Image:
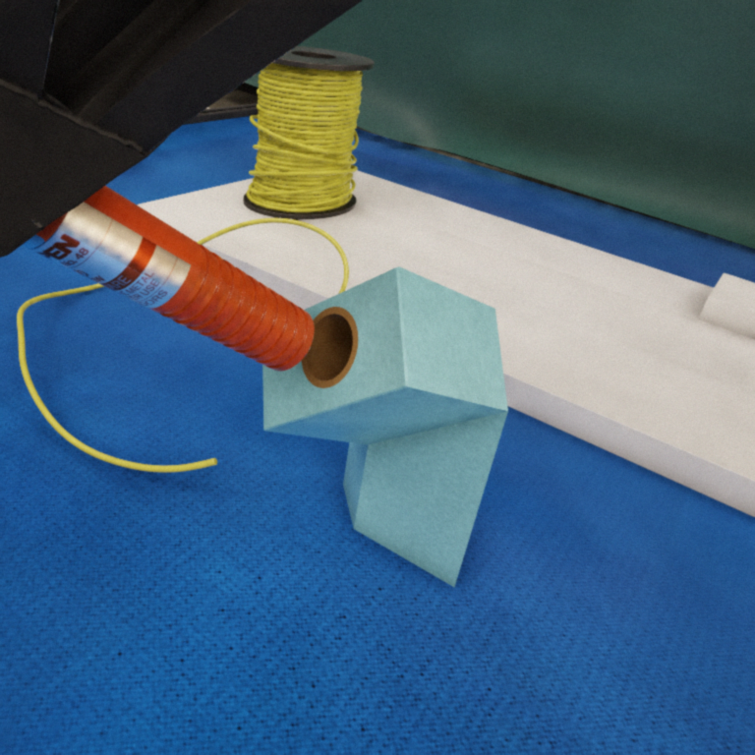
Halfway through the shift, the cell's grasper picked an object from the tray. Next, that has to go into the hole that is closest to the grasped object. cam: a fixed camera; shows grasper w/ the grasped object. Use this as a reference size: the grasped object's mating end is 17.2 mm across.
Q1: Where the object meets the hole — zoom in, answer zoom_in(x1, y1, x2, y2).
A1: zoom_in(0, 140, 470, 610)
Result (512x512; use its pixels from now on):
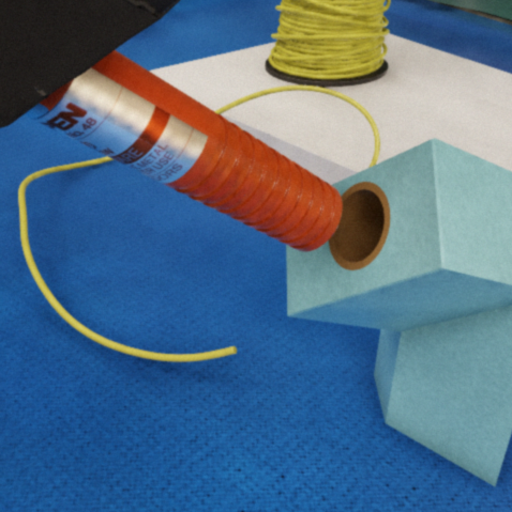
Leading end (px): [316, 218]
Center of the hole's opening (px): [357, 225]
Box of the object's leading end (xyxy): [289, 185, 344, 253]
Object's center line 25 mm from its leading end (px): [235, 173]
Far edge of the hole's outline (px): [335, 219]
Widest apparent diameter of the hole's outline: 74 px
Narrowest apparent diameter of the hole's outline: 49 px
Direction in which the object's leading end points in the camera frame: [0.57, 0.33, 0.75]
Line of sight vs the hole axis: 49 degrees
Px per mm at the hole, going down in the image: 4.2
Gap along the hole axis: 11 mm
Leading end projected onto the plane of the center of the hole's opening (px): [350, 228]
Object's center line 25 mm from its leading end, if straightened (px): [223, 194]

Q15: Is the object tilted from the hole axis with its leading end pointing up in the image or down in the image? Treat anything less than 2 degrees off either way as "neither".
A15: Down

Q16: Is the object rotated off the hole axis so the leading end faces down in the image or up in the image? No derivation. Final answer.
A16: Down

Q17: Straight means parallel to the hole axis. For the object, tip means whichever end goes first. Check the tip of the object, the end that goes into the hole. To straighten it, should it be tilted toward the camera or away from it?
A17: Toward the camera

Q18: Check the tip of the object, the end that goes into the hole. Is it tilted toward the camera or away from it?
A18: Away from it

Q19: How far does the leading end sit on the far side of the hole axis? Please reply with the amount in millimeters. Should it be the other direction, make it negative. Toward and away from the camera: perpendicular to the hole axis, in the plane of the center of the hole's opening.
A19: 2

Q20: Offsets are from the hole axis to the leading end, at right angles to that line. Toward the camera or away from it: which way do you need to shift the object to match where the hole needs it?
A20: Toward
